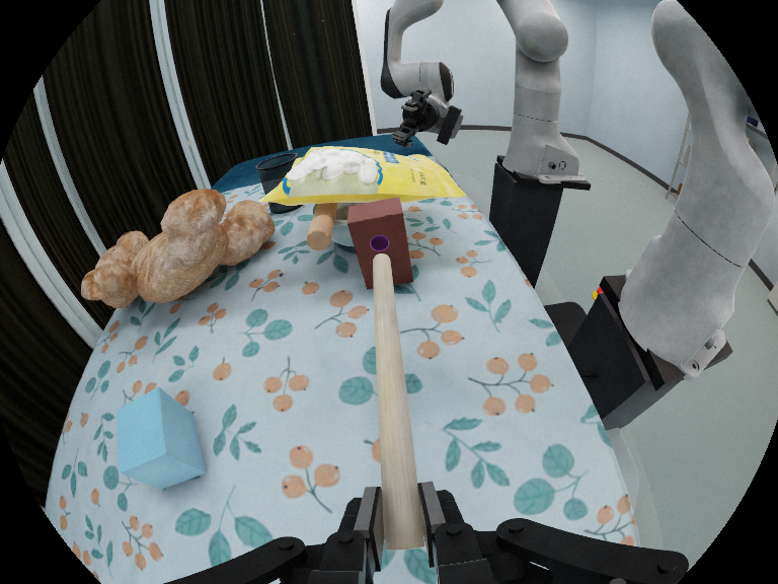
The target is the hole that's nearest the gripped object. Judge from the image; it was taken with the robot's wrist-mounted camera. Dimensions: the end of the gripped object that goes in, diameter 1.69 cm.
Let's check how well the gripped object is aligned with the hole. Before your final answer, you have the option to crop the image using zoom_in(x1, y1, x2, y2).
zoom_in(320, 200, 430, 310)
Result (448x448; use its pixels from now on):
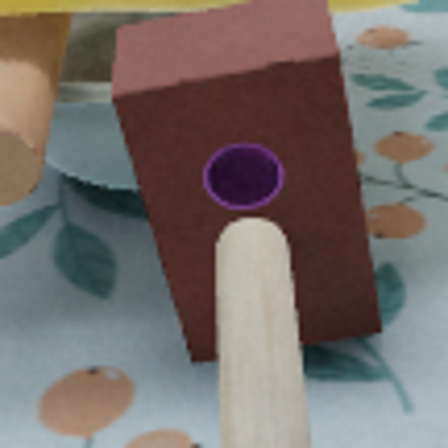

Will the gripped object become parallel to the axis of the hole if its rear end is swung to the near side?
no

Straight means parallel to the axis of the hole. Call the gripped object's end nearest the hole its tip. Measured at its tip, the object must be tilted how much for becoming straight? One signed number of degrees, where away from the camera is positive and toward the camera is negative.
-7.6°

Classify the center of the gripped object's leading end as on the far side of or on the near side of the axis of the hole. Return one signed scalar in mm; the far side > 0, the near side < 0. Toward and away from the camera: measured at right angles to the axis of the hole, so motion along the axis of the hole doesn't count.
-4

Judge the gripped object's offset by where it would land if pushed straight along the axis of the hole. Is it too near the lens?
Yes

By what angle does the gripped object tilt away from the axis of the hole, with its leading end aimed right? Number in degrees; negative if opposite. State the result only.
0.2

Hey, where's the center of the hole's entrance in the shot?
(243,176)

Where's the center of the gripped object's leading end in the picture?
(251,248)

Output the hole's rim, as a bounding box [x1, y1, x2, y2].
[208, 147, 279, 205]

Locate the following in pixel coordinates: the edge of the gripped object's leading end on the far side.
(254,278)

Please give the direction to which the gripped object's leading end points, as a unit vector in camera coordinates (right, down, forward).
[-0.06, -0.59, 0.80]

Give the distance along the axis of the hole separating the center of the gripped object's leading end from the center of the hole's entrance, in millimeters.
37 mm

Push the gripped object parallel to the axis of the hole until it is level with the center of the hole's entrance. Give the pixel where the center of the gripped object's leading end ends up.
(245,162)

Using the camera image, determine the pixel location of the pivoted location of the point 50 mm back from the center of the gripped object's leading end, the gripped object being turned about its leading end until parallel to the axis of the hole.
(263,396)
